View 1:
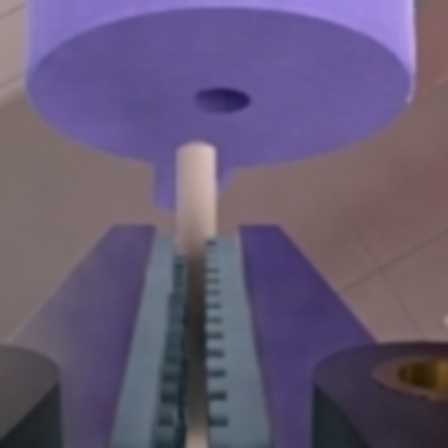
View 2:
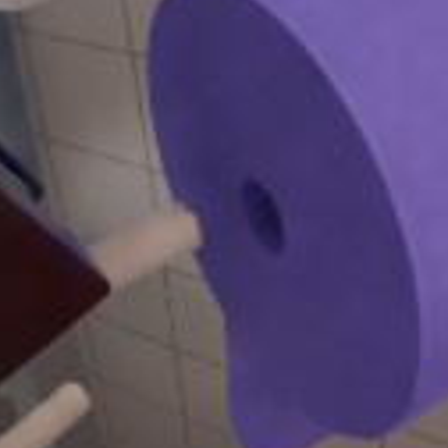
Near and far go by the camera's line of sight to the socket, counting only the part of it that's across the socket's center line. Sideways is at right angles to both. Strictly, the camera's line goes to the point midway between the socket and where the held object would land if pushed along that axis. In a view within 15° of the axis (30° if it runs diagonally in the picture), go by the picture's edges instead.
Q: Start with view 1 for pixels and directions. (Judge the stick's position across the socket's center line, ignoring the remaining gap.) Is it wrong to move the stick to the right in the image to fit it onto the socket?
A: No

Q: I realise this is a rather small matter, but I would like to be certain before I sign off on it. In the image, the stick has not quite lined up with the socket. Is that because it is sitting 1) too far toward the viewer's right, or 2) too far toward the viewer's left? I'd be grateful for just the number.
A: 2

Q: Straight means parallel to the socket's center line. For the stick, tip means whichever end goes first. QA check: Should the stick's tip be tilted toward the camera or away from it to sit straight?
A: The tip should be tilted 5° away from the camera.

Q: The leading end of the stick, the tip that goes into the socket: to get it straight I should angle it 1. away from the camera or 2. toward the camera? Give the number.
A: 1

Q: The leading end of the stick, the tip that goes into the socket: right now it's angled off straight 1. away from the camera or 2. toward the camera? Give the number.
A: 2
